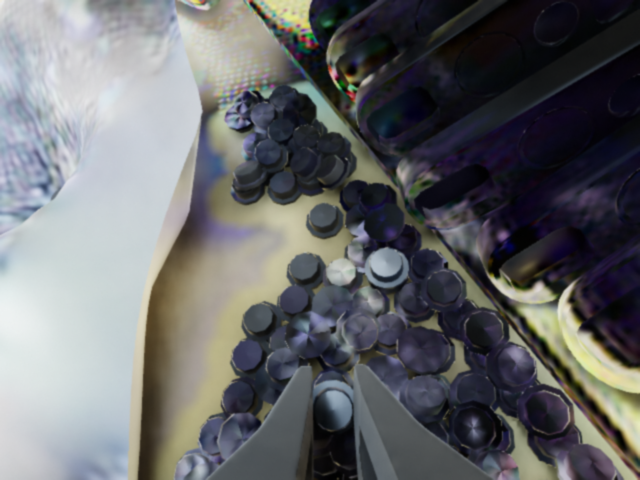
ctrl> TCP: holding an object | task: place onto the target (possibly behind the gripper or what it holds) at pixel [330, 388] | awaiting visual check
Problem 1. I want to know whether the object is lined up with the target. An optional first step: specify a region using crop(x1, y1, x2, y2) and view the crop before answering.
crop(270, 340, 400, 470)
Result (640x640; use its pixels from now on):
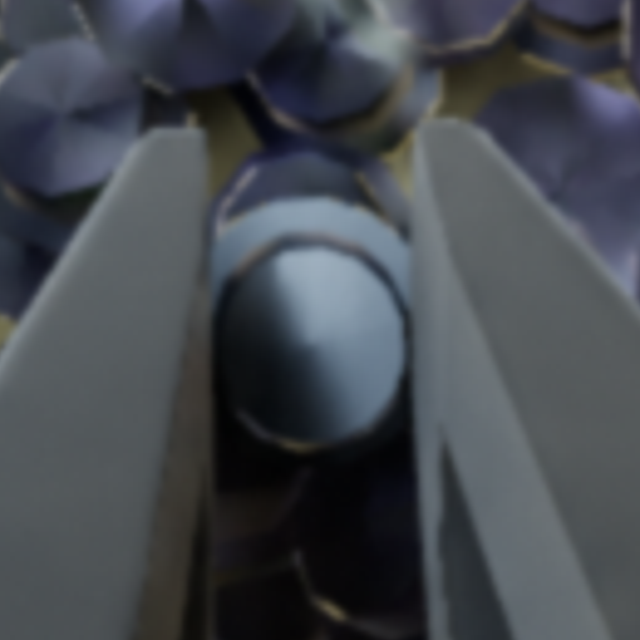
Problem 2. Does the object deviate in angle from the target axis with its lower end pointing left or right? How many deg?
Left, 11 deg
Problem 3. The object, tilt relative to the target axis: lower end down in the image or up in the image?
Up
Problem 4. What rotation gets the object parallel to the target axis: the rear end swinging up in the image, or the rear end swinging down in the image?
Up
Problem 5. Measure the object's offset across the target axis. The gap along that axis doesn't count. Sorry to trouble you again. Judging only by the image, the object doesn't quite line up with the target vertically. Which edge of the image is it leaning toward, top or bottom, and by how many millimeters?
Bottom, 5.7 mm
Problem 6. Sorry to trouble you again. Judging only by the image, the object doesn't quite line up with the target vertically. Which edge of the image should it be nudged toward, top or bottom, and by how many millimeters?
Top, 5.7 mm
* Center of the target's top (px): [299, 239]
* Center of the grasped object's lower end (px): [308, 327]
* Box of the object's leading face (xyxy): [181, 195, 435, 461]
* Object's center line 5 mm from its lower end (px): [312, 345]
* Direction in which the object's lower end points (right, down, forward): [-0.01, 0.18, 0.98]
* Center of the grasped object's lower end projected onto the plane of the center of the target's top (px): [330, 347]
